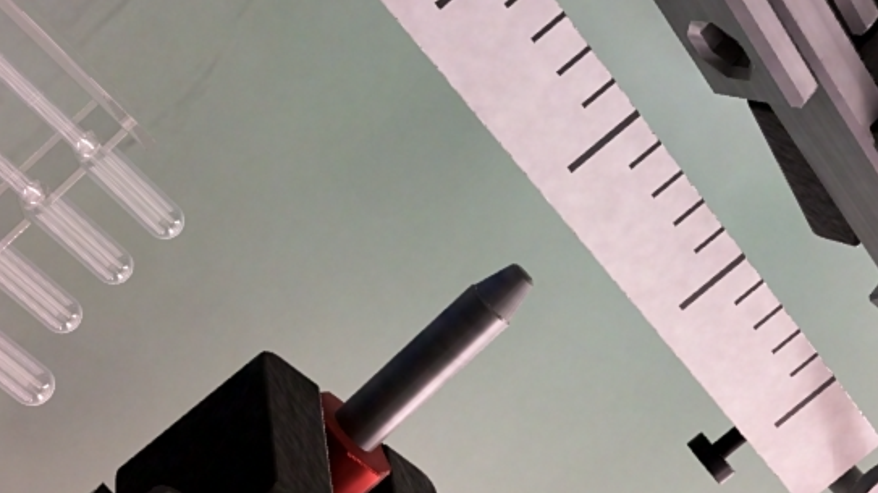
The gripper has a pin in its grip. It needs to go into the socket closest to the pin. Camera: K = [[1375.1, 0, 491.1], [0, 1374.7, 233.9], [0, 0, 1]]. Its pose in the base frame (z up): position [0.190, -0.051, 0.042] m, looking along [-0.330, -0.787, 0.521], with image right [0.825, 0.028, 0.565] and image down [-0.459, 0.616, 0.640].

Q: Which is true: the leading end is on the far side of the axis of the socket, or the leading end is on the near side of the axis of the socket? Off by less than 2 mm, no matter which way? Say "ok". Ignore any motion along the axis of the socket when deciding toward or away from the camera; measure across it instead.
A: far side
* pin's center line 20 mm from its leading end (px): x=366, y=418
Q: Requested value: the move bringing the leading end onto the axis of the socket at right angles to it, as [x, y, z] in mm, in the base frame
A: [4.6, 5.6, -4.9]
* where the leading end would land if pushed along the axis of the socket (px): x=692, y=81
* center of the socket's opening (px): x=720, y=50
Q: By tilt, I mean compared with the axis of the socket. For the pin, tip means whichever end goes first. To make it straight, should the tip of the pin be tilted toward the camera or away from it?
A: The tip should be tilted 21° away from the camera.
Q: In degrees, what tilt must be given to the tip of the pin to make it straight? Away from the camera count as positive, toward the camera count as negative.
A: +21°
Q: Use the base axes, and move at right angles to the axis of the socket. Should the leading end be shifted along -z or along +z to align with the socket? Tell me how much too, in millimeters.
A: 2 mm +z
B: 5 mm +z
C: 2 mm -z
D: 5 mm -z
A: D
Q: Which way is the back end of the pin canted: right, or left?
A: It's canted left.
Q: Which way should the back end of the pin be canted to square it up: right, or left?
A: It should be canted right.
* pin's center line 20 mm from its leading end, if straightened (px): x=377, y=440
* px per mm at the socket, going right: 11.3
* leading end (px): x=525, y=272
